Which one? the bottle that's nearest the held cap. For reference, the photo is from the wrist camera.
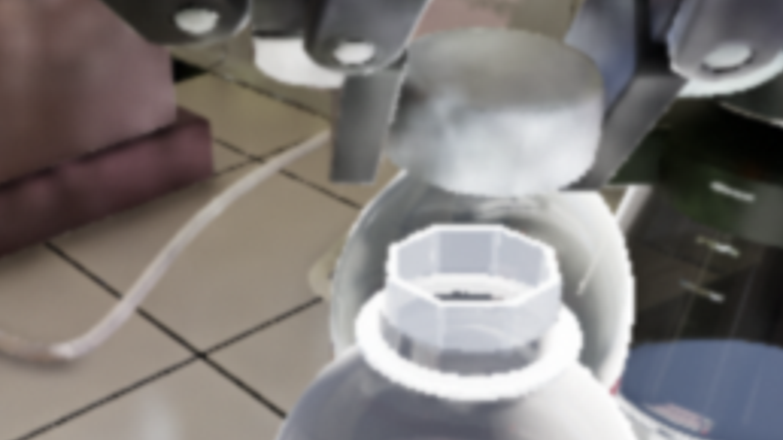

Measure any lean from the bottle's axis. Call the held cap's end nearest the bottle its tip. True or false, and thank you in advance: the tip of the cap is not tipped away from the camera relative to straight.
False

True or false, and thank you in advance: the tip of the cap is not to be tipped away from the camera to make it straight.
True

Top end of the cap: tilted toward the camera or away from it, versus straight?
Toward

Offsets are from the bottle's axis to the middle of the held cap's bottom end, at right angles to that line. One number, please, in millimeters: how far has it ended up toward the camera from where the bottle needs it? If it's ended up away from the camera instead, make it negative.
-13.4 mm

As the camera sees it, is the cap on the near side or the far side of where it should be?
the far side

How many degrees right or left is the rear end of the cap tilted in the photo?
5° right.

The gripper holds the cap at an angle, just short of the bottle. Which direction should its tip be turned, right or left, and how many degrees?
Right, 5 degrees
